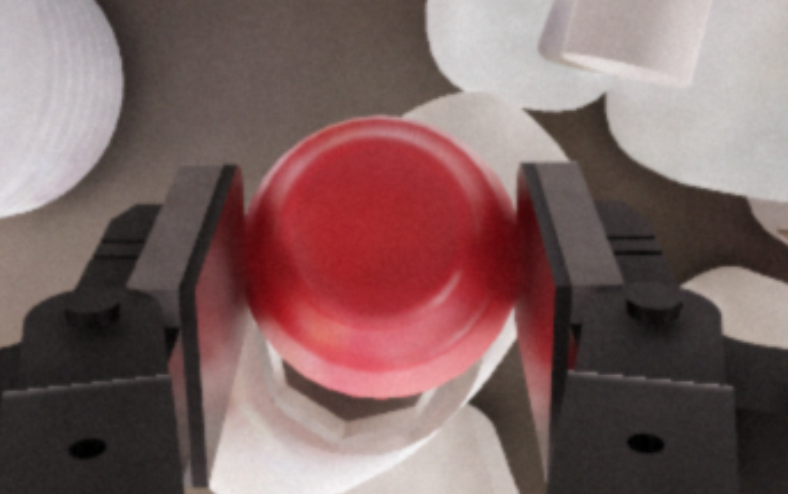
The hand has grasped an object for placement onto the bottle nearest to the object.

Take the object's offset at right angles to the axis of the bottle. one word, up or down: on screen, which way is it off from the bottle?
up
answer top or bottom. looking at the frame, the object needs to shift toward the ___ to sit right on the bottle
bottom
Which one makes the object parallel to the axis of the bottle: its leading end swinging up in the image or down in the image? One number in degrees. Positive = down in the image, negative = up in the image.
-9.8
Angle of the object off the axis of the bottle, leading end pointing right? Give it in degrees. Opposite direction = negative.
0.8
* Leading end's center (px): (381, 255)
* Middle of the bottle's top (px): (359, 341)
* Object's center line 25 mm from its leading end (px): (376, 233)
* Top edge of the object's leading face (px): (381, 117)
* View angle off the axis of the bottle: 8.1°
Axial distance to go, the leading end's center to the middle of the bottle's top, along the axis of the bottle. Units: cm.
Can't tell exactly when looking along the axis: about 0.60 to 2.50 cm. A look from the side would help.
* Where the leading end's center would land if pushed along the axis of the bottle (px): (382, 249)
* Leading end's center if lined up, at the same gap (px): (357, 353)
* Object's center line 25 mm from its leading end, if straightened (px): (379, 273)
